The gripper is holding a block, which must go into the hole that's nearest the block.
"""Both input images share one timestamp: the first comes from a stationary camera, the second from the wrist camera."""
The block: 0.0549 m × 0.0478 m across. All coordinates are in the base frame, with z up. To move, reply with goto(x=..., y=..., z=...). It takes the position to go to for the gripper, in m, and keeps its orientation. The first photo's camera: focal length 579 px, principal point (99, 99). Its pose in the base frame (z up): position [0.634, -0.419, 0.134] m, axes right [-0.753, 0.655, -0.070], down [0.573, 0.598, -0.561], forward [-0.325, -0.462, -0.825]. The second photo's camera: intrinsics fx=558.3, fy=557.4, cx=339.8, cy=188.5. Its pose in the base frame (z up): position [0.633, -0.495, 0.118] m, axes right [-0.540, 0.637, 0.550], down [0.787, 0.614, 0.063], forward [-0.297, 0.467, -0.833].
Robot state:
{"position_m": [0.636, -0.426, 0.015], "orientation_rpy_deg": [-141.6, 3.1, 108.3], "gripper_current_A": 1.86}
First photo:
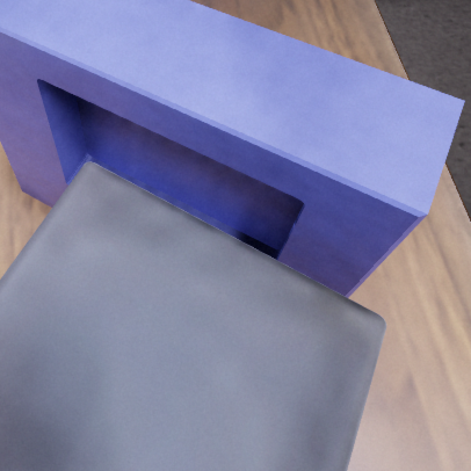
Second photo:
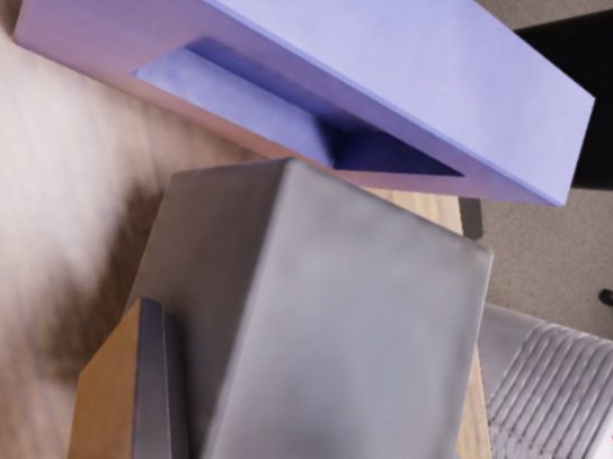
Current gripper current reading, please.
1.86 A
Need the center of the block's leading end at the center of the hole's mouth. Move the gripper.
goto(x=0.629, y=-0.446, z=0.016)
